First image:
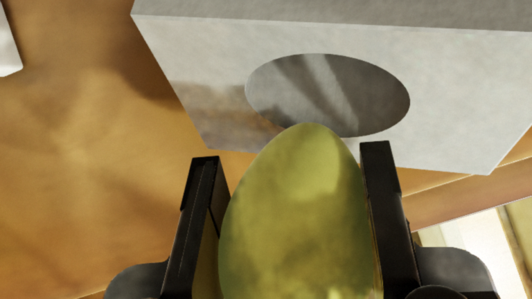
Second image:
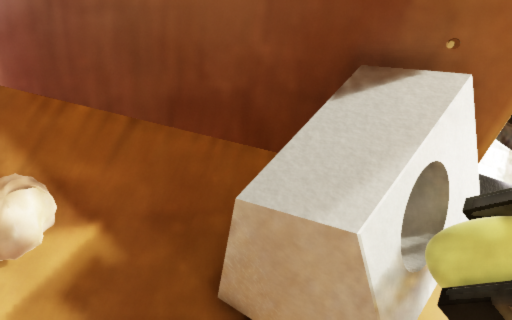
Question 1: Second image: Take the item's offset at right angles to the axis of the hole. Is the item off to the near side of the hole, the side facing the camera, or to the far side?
far

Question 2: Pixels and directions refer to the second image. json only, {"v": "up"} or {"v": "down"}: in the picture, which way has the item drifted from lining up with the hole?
{"v": "down"}
